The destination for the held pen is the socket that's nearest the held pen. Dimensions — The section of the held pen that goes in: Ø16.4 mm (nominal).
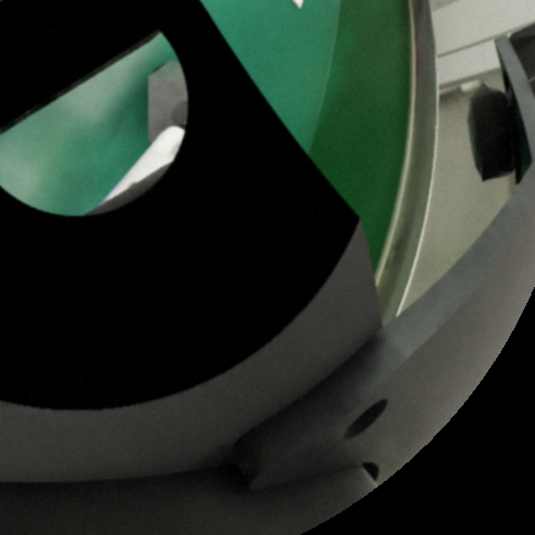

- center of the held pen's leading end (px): (185, 124)
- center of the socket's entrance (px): (187, 116)
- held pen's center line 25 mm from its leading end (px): (172, 144)
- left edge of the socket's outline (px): (171, 112)
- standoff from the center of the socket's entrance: 1.4 mm
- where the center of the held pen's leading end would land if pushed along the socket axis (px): (186, 123)
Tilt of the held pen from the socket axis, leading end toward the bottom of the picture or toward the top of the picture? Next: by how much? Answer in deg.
0°
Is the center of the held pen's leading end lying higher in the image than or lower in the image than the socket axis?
lower
